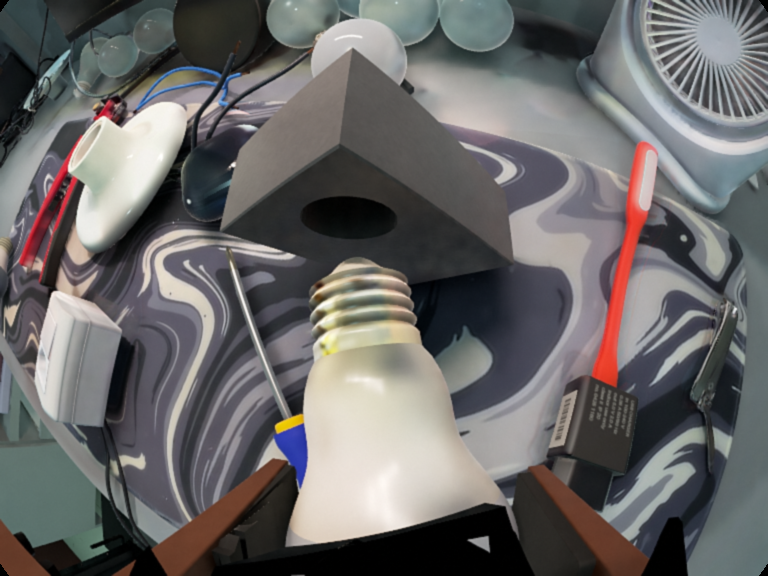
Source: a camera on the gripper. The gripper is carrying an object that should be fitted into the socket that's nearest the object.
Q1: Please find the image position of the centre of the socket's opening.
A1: [348, 220]

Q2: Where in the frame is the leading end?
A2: [354, 263]

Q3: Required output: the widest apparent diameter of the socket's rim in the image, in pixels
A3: 98 px

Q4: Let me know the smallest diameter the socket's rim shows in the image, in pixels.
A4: 42 px

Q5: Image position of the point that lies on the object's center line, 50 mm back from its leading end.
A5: [386, 462]

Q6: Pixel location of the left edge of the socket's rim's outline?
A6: [300, 218]

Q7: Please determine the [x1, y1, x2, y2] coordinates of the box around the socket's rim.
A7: [299, 196, 398, 239]

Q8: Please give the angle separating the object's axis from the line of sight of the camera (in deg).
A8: 63°

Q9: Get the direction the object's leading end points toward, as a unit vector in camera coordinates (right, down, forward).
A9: [-0.16, -0.91, 0.37]

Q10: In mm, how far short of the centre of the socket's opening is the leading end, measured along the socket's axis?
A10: 12 mm

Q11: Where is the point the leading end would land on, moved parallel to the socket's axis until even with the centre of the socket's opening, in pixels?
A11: [357, 220]

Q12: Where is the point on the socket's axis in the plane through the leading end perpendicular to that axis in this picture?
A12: [346, 263]

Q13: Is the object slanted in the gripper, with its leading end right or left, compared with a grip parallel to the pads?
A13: left

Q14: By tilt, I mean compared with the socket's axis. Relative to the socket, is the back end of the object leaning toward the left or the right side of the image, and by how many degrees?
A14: Toward the right side, 10 degrees

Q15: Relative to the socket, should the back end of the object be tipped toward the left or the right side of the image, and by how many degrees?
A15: Toward the left side, 10 degrees

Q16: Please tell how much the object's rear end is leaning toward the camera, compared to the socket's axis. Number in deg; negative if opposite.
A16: 9

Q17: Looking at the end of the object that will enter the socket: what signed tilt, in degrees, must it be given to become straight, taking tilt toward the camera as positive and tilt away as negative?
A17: 9°

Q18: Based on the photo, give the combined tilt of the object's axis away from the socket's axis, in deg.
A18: 13°
